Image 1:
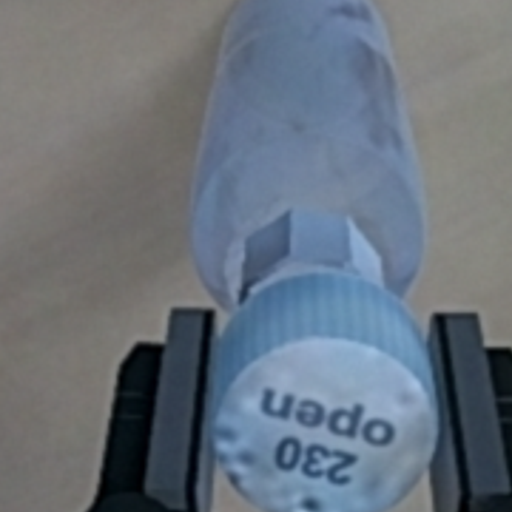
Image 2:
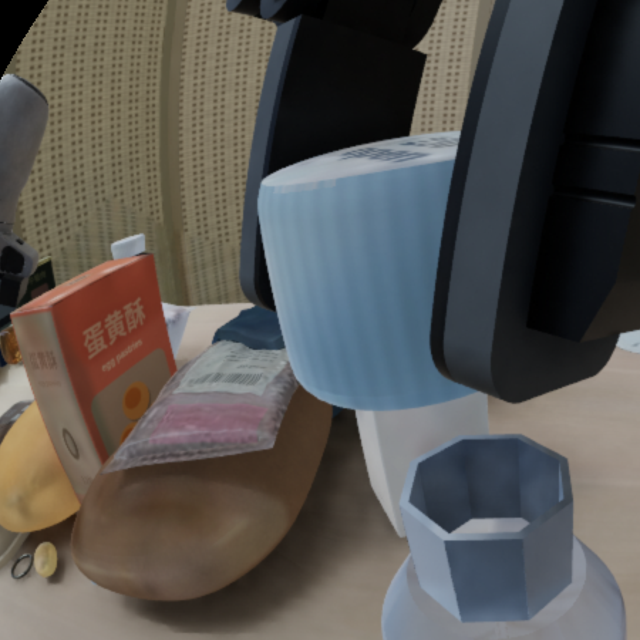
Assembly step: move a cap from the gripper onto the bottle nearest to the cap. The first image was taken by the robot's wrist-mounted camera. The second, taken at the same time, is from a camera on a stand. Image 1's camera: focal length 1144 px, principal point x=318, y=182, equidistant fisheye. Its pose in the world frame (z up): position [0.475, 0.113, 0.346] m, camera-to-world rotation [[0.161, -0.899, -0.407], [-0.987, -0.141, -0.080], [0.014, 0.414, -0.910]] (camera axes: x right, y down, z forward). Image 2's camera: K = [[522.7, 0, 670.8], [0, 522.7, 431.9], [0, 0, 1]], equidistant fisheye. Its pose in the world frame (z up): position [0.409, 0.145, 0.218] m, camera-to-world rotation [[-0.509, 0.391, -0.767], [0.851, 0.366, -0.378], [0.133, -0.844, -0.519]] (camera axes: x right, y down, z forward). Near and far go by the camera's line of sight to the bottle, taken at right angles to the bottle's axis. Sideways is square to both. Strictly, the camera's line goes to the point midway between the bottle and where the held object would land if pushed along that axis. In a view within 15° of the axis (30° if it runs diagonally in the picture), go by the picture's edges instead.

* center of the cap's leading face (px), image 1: x=321, y=367
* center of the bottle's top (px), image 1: x=309, y=321
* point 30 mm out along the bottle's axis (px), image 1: x=310, y=419
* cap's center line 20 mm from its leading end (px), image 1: x=324, y=429
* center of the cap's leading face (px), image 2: x=425, y=331
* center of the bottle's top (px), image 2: x=486, y=480
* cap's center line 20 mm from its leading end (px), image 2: x=405, y=168
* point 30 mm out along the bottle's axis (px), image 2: x=477, y=292
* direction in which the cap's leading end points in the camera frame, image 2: [-0.08, 0.78, 0.61]
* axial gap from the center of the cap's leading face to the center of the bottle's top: 27 mm
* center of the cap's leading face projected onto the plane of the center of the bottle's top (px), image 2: x=445, y=503
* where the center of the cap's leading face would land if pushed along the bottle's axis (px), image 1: x=319, y=284
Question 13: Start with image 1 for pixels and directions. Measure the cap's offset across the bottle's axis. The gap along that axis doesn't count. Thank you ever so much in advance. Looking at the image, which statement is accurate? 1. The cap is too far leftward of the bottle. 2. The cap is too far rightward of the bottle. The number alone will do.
2
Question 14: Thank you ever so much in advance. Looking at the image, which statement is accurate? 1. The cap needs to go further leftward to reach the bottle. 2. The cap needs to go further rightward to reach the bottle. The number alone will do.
1
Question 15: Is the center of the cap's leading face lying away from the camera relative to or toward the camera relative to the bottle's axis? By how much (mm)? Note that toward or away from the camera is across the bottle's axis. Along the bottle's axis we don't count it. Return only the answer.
toward, 8 mm
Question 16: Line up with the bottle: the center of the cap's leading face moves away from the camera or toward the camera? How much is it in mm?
away, 8 mm
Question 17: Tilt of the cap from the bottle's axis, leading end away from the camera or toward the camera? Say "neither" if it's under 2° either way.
away
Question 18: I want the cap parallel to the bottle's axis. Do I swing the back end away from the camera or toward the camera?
away
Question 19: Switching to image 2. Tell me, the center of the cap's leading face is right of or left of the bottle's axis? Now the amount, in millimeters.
left, 7 mm
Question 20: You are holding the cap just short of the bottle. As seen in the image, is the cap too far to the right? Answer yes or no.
No
